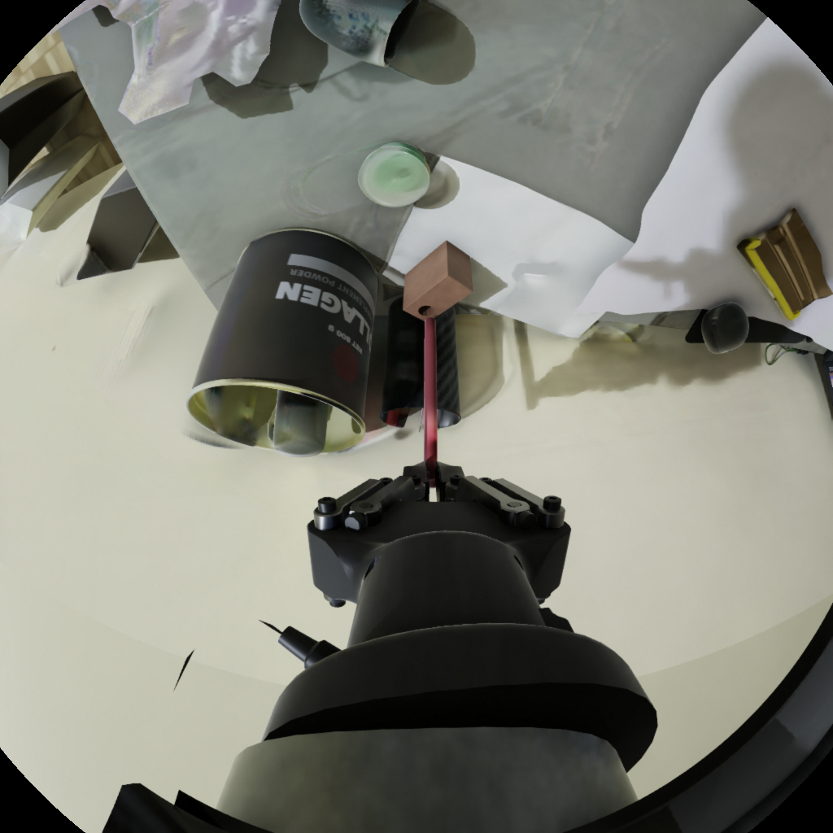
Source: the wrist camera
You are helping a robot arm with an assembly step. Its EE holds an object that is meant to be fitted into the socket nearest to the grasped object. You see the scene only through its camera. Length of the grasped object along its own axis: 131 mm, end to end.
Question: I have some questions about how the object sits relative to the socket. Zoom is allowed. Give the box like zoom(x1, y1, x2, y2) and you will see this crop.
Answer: zoom(390, 270, 490, 370)
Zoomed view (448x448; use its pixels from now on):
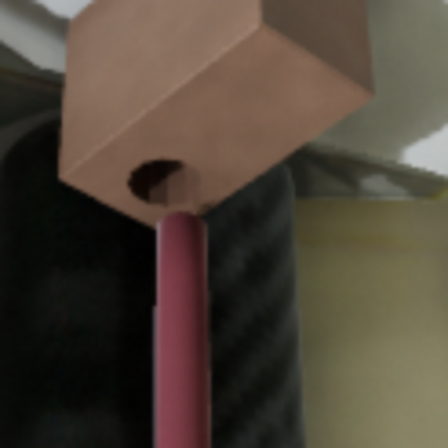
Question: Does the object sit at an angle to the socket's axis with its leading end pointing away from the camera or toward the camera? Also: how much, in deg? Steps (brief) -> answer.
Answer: If it were straight, the object would be seen about 52° from end-on
It's seen about 51° from end-on
Its rear end leans 52 - 51 = 1° toward the camera, so its leading end points away from the camera
Answer: away, 1°
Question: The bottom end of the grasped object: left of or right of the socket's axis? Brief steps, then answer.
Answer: Leading end at [181, 223], socket at [165, 183]
Gap along the axis ≈ 6.7 mm
Pushed straight in, it lands at [181, 193]
Its miss has a component of 16.5 px right
Scale that way ≈ 5.69 px/mm
Offset = 16.5 / 5.69 = 2.9 mm
Answer: right
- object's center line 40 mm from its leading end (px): [182, 415]
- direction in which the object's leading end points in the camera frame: [0.01, -0.91, 0.41]
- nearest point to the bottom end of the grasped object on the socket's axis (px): [165, 212]
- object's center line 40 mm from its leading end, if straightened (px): [180, 417]
